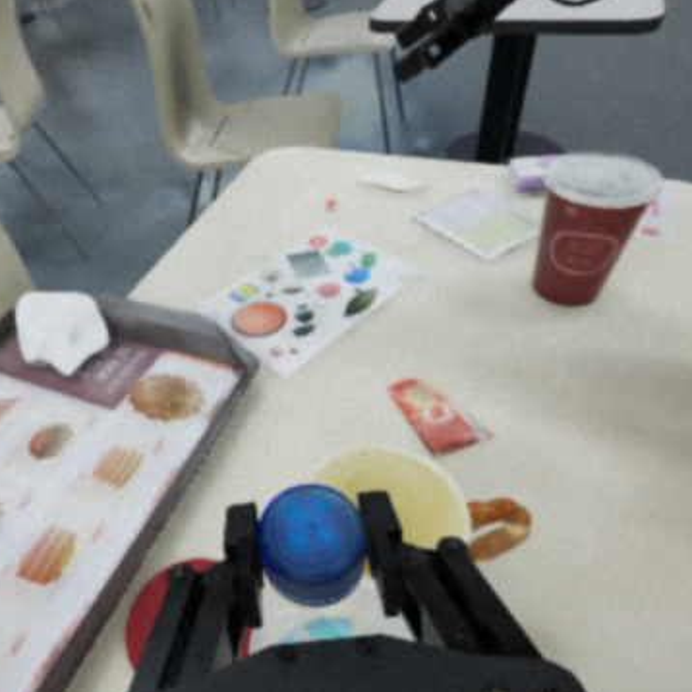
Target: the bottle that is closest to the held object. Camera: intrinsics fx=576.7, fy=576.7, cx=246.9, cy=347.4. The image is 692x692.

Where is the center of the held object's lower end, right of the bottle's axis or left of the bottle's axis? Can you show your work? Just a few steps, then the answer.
Leading end at x=313, y=555, bottle at x=333, y=608
Gap along the axis ≈ 23.2 mm
Pushed straight on, it lands at x=315, y=588
Its miss has a component of 17.0 px left
Scale that way ≈ 3.07 px/mm
Offset = 17.0 / 3.07 = 5.5 mm
=> left

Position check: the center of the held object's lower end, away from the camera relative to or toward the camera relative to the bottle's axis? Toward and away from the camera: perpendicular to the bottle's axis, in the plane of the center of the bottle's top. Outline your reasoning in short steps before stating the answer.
Leading end at x=313, y=555, bottle at x=333, y=608
Gap along the axis ≈ 23.2 mm
Pushed straight on, it lands at x=315, y=588
Its miss has a component of 20.2 px away from the camera
Scale that way ≈ 3.07 px/mm
Offset = 20.2 / 3.07 = 6.6 mm
=> away

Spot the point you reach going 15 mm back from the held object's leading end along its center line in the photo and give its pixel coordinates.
x=311, y=532

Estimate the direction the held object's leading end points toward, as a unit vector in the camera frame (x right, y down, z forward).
[0.12, 0.71, 0.70]

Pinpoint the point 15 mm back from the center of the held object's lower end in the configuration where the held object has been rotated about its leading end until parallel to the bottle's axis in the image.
x=311, y=531

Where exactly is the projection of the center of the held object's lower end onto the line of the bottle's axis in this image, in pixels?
x=332, y=576

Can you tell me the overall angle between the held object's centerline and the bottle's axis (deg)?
1 deg
